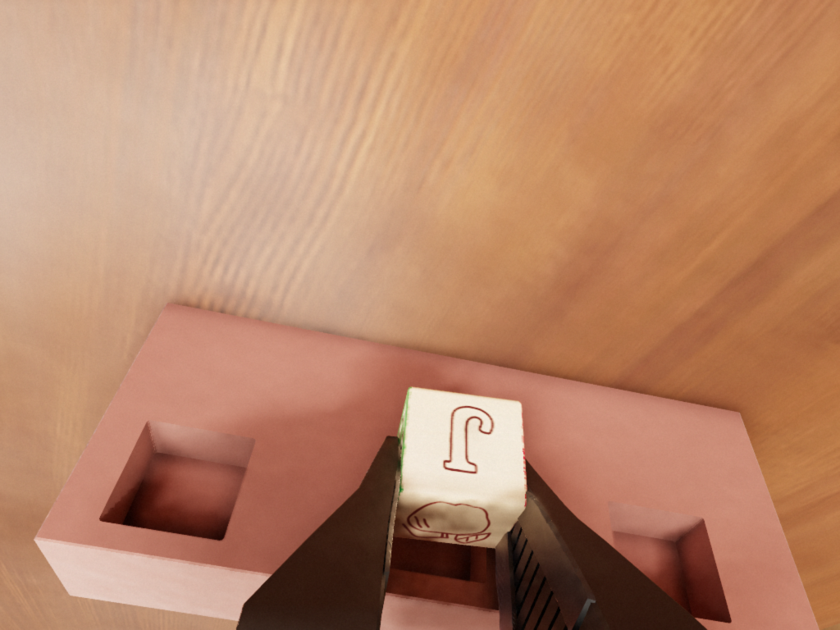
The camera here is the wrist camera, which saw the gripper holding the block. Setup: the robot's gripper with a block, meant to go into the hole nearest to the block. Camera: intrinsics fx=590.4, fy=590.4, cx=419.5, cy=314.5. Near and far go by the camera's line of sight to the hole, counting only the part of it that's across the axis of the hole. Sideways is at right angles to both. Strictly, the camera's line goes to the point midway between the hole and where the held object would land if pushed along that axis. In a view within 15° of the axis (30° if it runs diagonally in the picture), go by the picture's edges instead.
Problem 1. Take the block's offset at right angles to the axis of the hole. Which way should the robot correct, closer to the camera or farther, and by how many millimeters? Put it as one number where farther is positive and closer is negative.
-7.1 mm
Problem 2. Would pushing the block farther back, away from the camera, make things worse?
Yes
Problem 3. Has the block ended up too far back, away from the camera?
Yes
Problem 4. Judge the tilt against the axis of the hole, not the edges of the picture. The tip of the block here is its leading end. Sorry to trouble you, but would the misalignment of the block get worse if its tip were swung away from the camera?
Yes
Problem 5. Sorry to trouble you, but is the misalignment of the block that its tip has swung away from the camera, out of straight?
Yes
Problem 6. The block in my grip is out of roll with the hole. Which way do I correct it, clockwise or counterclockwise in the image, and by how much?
Clockwise, by 1.9°.
